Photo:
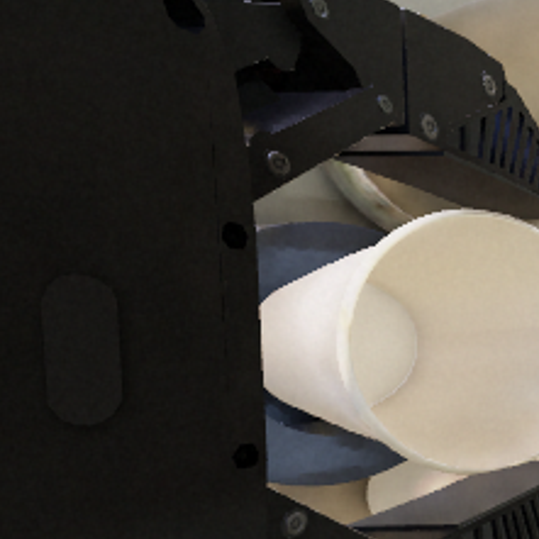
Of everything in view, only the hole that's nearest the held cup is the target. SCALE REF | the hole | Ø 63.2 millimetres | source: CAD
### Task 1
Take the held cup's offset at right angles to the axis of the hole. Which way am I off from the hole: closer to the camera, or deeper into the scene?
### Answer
Closer to the camera.

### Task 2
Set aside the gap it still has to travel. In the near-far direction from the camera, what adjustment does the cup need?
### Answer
Move it farther from the camera.

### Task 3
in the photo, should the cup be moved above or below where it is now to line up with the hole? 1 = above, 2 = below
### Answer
2

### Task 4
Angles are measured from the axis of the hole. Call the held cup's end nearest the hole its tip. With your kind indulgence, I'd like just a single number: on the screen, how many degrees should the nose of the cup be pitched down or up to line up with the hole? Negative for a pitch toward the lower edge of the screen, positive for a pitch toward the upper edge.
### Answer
+3.9°

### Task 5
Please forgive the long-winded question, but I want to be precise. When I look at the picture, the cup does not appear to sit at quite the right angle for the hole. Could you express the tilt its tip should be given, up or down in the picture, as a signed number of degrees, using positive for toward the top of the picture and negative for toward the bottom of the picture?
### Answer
+3.9°

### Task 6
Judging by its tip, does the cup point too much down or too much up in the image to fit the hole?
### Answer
down
